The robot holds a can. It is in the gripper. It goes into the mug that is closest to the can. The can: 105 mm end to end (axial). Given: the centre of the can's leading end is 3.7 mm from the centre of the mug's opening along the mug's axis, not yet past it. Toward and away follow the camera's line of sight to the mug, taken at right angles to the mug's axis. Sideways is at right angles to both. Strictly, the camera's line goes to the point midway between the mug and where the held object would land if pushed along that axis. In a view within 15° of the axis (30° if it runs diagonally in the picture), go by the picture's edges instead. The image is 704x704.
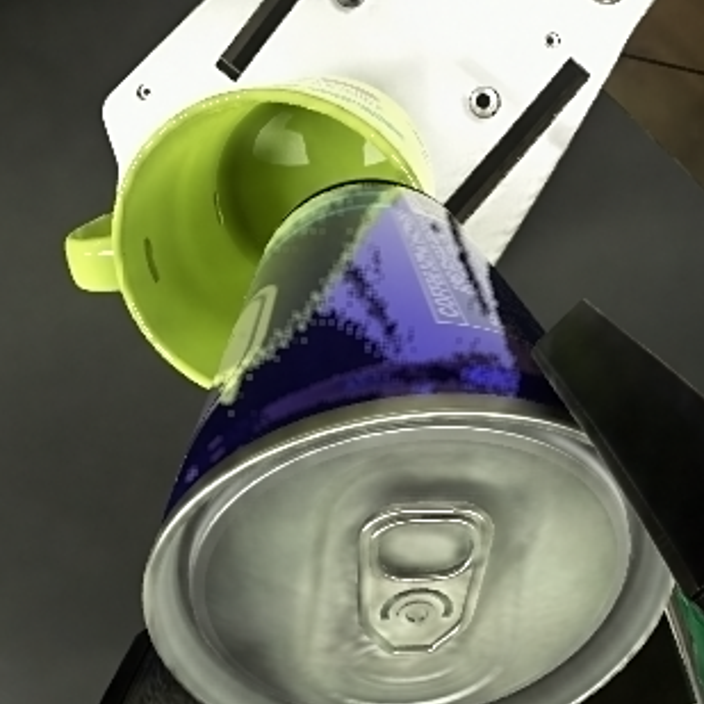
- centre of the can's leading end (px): (368, 285)
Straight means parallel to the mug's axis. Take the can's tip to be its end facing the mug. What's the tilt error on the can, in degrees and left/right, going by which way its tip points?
6° left
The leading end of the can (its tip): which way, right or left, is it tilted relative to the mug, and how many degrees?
Left, 6°
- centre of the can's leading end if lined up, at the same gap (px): (261, 266)
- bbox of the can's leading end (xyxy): [259, 177, 475, 381]
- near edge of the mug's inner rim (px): (333, 116)
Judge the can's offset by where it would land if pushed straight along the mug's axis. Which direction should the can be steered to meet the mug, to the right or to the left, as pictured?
It should be steered to the left.
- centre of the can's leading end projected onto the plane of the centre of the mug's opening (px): (369, 279)
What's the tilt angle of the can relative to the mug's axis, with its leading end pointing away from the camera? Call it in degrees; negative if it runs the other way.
5
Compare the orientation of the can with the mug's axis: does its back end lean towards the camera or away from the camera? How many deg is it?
towards, 5 degrees
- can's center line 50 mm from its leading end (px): (383, 381)
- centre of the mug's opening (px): (264, 261)
